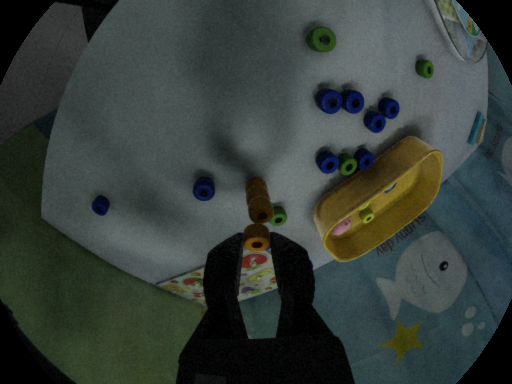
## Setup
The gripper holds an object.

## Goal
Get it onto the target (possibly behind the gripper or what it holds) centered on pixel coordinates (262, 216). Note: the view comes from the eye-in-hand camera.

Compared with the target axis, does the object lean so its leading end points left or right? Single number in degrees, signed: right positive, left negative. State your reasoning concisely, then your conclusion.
Leading end at (256, 230)
10 mm back along its center line: (256, 237)
If it were straight, that would be at (257, 237)
The difference has a component of 1.2 px left
At about 0.96 px/mm, that's 1.2 / 0.96 = 1.2 mm
Its rear end leans asin(1.2 / 10) = 7° that way, so its leading end points right
Final answer: 7
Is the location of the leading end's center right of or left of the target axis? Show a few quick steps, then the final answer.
Leading end at (256, 230), target at (262, 216)
Gap along the axis ≈ 11.4 mm
Pushed straight on, it lands at (254, 222)
Its miss has a component of 8.4 px left
Scale that way ≈ 0.91 px/mm
Offset = 8.4 / 0.91 = 9.2 mm
Final answer: Left
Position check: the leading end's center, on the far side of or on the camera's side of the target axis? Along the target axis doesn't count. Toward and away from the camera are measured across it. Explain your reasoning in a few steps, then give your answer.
Leading end at (256, 230), target at (262, 216)
Gap along the axis ≈ 11.4 mm
Pushed straight on, it lands at (254, 222)
Its miss has a component of 4.5 px away from the camera
Scale that way ≈ 0.6 px/mm
Offset = 4.5 / 0.6 = 7.5 mm
Final answer: Far side
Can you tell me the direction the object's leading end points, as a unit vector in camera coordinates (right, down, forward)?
[-0.03, -0.63, 0.77]
